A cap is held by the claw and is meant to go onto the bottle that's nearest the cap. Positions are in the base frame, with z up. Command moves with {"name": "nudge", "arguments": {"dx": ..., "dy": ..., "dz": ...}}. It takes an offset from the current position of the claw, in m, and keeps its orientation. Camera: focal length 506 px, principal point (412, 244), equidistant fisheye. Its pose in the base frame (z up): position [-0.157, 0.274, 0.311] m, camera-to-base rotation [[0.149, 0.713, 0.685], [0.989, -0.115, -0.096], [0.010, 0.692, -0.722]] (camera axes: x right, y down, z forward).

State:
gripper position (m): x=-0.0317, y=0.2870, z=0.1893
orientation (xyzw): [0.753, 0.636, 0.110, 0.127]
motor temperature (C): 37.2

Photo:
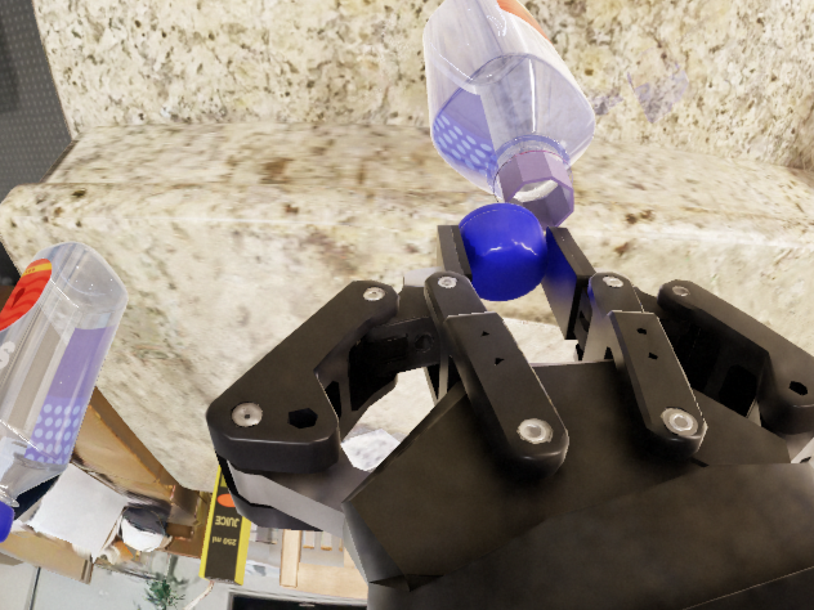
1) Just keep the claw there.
{"name": "nudge", "arguments": {"dx": 0.0000, "dy": 0.0000, "dz": 0.0000}}
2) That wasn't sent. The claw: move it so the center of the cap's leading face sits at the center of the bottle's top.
{"name": "nudge", "arguments": {"dx": -0.0065, "dy": 0.0164, "dz": -0.0049}}
